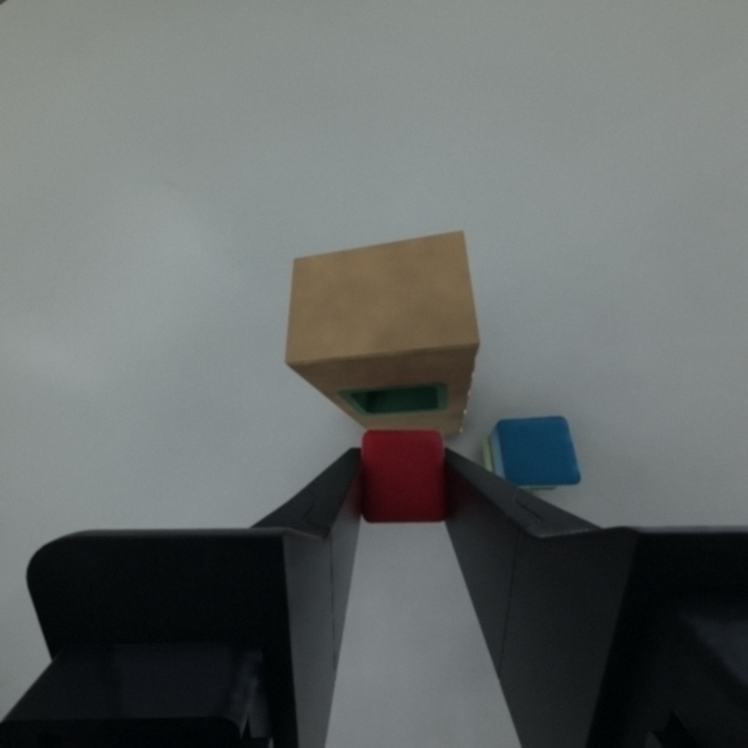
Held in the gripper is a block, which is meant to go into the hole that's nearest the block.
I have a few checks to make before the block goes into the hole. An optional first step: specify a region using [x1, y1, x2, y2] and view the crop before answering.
[270, 320, 500, 550]
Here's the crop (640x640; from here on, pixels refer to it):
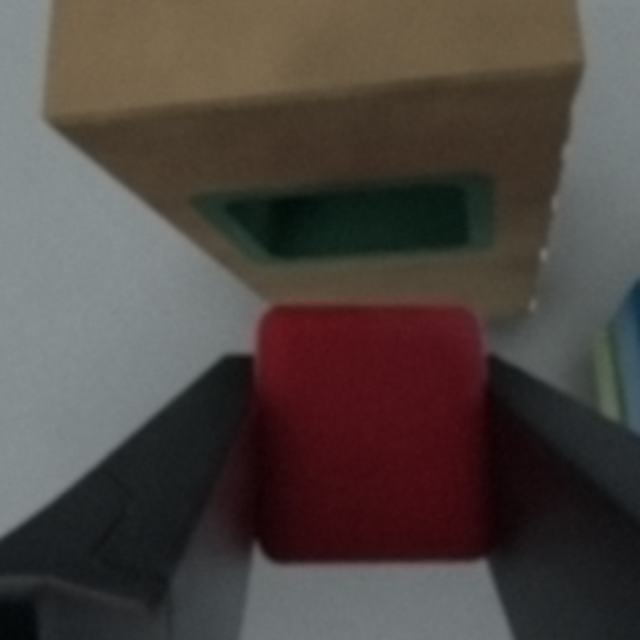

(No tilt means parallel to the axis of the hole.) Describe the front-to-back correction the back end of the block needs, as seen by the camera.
Leaning toward the camera

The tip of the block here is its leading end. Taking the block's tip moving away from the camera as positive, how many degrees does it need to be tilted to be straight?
5°

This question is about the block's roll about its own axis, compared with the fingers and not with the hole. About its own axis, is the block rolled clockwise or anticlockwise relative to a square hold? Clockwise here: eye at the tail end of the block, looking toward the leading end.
clockwise

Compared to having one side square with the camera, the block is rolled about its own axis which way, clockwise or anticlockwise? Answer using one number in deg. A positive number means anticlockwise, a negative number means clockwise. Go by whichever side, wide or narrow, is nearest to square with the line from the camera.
-8

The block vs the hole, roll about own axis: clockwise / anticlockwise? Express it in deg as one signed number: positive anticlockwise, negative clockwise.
-16
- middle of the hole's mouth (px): (355, 226)
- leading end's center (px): (357, 313)
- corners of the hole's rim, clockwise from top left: (216, 201), (464, 181), (470, 246), (273, 260)
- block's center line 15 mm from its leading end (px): (360, 442)
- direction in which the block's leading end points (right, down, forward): [0.00, -0.96, 0.27]
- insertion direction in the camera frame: [-0.02, -0.93, 0.36]
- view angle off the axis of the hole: 74 degrees
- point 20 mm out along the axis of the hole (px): (362, 384)
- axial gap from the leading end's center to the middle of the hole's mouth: 11.9 mm
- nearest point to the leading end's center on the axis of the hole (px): (359, 318)
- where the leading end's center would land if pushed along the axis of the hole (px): (353, 219)
